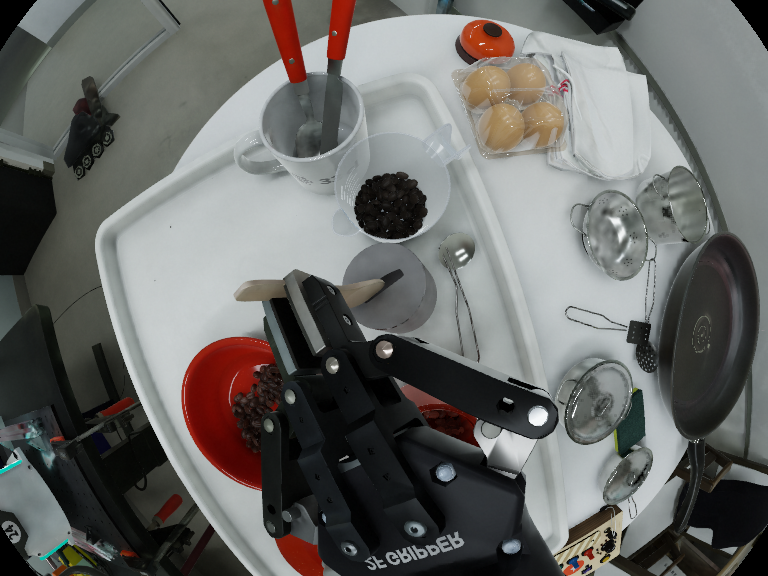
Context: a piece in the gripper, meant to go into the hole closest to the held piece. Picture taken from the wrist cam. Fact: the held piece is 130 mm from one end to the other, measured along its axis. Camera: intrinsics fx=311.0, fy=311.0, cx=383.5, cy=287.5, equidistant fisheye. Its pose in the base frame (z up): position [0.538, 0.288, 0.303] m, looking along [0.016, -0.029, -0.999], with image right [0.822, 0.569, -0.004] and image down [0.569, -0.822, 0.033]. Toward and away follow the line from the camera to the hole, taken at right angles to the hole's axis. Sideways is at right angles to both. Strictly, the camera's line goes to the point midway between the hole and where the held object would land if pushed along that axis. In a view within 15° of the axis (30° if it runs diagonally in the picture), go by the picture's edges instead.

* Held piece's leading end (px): (373, 293)
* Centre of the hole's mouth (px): (381, 284)
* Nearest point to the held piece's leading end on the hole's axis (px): (381, 284)
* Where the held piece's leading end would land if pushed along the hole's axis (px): (373, 293)

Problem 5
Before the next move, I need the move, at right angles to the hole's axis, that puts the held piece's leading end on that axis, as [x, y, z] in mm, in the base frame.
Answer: [0.9, 8.5, 0.4]

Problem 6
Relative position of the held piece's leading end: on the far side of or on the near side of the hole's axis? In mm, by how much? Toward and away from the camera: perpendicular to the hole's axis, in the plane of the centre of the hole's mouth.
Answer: 1.9 mm to the far side

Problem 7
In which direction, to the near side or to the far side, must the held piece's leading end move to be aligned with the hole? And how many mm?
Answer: 1.9 mm to the near side

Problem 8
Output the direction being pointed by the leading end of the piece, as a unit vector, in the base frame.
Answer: [0.31, 0.14, -0.94]

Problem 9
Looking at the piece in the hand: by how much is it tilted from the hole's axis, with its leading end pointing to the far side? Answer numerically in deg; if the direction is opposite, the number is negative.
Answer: 4.6

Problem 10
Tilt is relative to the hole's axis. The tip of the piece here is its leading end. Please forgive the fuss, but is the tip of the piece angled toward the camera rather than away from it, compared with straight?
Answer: No

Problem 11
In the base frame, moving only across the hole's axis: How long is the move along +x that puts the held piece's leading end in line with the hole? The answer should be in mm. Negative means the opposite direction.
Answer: 0.9

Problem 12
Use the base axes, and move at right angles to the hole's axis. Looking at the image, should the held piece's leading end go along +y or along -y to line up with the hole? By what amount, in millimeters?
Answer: 8.5 mm +y

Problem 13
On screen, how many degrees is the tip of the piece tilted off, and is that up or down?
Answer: 8.8°, up

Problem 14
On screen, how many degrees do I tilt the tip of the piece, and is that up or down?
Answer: 8.8°, down
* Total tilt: 9.9 deg
